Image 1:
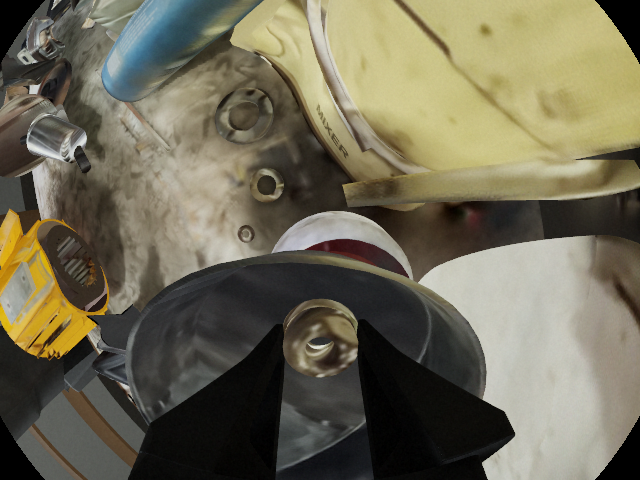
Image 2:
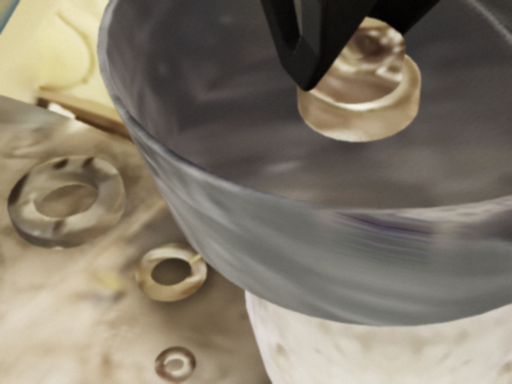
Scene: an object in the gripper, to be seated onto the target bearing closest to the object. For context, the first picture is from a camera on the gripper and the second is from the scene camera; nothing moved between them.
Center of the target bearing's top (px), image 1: (320, 343)
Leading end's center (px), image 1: (320, 337)
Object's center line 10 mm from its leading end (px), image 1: (320, 349)
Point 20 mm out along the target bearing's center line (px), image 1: (321, 369)
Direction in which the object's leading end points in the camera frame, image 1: [-0.02, -0.19, 0.98]
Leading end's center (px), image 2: (351, 71)
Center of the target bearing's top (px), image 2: (358, 77)
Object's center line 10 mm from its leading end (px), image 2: (351, 45)
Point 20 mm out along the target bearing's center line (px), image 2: (358, 25)
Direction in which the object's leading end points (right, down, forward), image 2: [0.06, 0.71, 0.70]
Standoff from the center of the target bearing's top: 0.5 mm
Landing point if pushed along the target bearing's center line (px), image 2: (351, 72)
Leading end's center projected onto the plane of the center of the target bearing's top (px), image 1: (320, 337)

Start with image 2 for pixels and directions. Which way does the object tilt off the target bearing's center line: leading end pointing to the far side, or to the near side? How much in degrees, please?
0°

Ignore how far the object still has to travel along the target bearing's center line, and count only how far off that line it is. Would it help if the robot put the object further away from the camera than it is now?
No

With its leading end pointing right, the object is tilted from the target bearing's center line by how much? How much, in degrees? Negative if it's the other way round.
-1
